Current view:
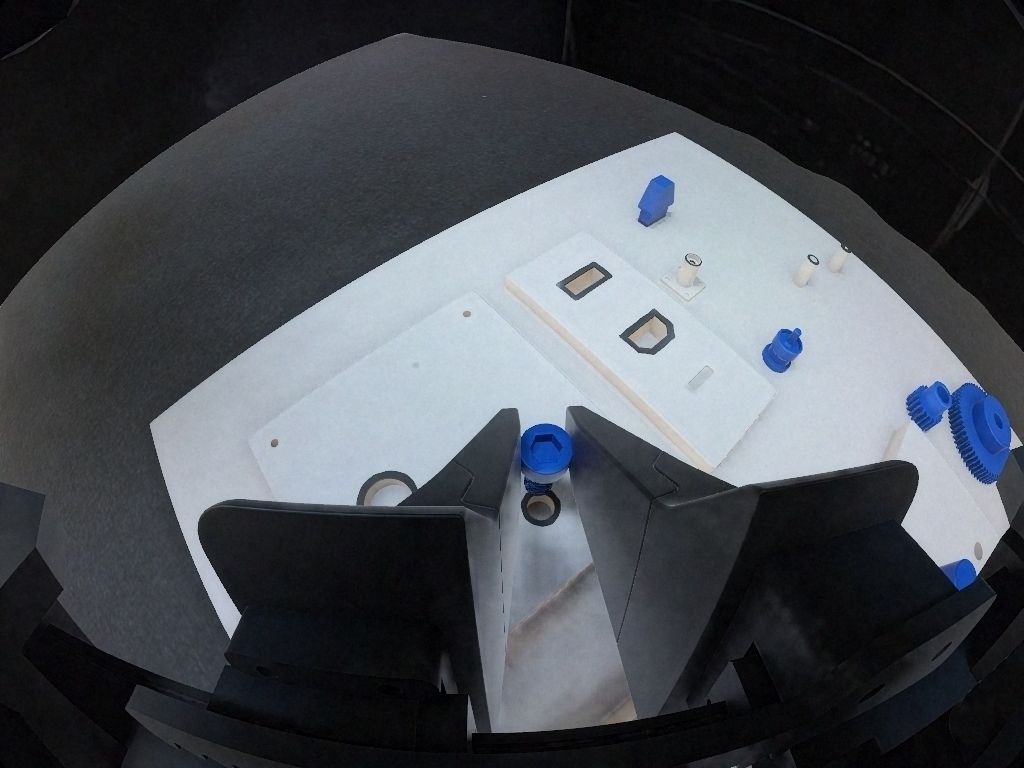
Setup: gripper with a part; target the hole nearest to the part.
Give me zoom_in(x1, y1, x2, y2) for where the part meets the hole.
zoom_in(470, 450, 600, 580)
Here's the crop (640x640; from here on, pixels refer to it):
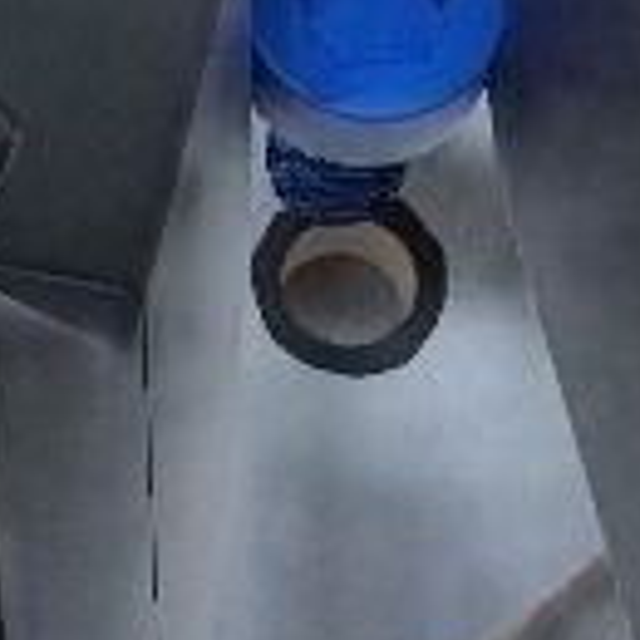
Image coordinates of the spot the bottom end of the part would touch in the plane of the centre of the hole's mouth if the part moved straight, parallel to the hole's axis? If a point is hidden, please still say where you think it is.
[320, 224]
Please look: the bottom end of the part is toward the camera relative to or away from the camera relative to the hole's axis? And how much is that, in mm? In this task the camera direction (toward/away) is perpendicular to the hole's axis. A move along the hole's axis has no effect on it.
Away, 3 mm
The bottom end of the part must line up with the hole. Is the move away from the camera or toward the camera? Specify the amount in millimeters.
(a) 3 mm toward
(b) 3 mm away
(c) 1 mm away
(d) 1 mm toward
a
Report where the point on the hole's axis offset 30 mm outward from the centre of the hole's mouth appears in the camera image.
[392, 139]
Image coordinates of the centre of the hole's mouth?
[349, 279]
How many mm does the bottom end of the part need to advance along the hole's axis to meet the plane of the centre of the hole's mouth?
Unclear when looking along the axis: probably 8 to 23 mm. A side view would help.
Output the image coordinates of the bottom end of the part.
[335, 160]
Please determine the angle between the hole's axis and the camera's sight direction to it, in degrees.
15 degrees
